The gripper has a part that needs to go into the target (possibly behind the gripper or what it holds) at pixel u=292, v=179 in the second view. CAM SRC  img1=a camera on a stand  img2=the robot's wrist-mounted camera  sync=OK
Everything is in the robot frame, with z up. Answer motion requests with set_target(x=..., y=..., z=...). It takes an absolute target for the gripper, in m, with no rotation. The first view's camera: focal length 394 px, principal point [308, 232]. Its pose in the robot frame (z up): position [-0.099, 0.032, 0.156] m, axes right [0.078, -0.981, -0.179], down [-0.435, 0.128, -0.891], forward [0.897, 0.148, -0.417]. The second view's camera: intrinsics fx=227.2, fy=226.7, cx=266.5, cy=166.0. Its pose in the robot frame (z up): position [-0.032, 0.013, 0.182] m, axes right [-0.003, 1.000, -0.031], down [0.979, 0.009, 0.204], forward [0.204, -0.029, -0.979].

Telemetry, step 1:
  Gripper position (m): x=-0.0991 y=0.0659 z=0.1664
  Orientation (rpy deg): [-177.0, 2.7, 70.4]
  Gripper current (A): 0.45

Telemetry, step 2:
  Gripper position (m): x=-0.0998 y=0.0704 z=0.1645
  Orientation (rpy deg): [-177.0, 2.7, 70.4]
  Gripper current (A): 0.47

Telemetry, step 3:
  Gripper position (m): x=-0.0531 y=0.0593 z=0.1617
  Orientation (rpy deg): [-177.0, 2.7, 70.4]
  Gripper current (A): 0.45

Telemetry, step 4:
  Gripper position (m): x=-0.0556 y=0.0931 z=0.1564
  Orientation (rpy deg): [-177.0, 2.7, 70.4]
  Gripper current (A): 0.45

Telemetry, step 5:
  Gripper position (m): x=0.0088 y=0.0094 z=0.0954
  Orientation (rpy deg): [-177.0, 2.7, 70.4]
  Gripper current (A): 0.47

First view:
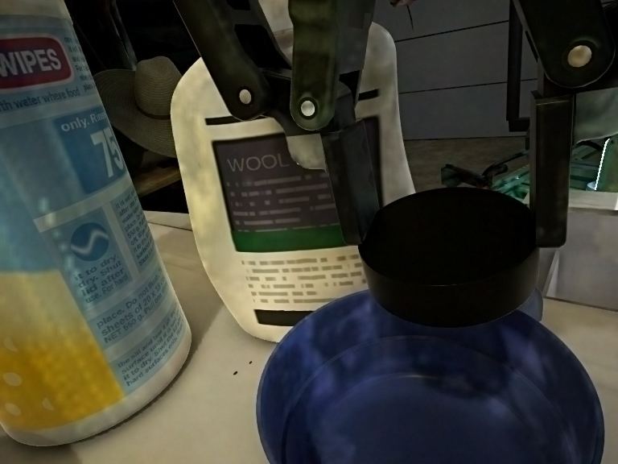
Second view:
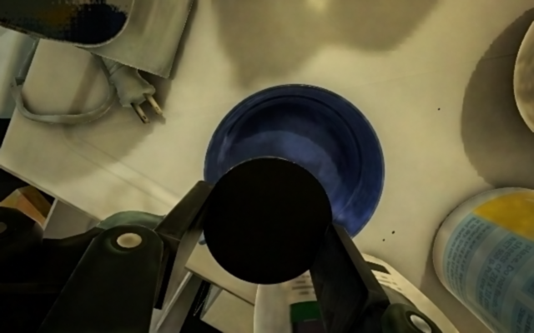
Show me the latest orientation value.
[-177.0, 2.7, 70.4]
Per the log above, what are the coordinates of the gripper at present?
x=0.0088 y=0.0094 z=0.0954
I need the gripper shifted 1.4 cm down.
set_target(x=0.0088, y=0.0094, z=0.0814)
